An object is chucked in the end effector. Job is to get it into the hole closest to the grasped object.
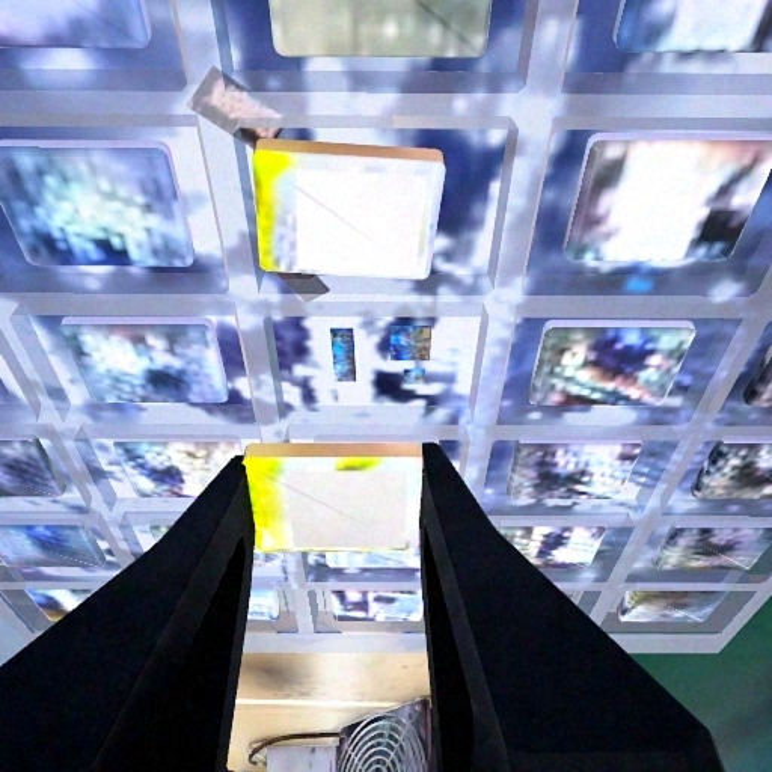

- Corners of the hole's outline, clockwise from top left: (261, 315), (489, 316), (472, 425), (279, 424)
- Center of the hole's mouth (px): (376, 375)
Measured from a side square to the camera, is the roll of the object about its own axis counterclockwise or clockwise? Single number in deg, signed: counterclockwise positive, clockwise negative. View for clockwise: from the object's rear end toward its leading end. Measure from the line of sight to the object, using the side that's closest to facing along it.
4
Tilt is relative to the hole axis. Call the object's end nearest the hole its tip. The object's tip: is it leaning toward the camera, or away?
away
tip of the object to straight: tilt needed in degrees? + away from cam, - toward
-9°
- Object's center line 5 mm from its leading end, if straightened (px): (336, 511)
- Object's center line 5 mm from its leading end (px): (336, 509)
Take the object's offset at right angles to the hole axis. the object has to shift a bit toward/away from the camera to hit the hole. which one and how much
away, 4 mm
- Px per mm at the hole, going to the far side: 2.9
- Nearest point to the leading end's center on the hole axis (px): (374, 502)
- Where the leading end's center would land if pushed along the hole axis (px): (343, 361)
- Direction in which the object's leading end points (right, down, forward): [-0.01, -0.65, 0.76]
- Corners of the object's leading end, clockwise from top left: (244, 439), (425, 439), (419, 532), (258, 533)
